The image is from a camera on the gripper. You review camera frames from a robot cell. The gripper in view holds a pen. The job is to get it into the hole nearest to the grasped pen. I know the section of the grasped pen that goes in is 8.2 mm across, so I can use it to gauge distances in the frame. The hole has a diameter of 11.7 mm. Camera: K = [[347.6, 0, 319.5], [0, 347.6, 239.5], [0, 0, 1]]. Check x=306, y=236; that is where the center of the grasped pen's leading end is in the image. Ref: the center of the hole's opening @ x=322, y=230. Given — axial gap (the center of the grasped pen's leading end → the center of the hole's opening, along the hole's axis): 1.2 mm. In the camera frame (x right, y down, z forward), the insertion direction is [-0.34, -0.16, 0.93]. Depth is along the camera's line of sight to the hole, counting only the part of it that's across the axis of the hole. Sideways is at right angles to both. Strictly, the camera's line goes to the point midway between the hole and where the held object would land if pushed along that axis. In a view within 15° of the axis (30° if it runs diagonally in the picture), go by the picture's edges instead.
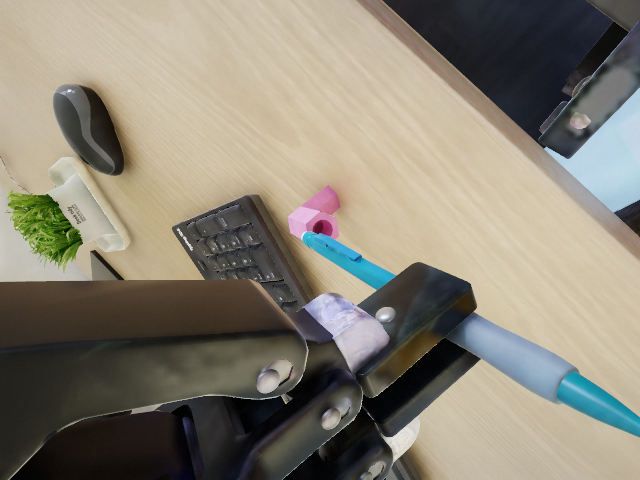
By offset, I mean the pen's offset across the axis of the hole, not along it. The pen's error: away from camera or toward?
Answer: Toward the camera.

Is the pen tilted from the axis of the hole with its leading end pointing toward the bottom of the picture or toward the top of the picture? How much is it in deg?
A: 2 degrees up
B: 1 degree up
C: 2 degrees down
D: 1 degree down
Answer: A

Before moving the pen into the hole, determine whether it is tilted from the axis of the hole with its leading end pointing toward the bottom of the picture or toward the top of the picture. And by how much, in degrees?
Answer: 2 degrees up

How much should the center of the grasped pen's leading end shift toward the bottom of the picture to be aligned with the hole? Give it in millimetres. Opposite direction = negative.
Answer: -7

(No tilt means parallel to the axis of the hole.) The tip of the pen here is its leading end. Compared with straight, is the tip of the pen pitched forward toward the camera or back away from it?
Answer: The tip is pitched forward toward the camera.

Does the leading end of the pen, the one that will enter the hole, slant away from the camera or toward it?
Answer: toward
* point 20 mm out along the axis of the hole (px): x=336, y=235
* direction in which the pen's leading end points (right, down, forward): [-0.43, -0.23, 0.87]
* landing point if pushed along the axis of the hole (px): x=305, y=236
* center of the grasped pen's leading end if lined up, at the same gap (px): x=323, y=230
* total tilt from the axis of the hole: 8 degrees
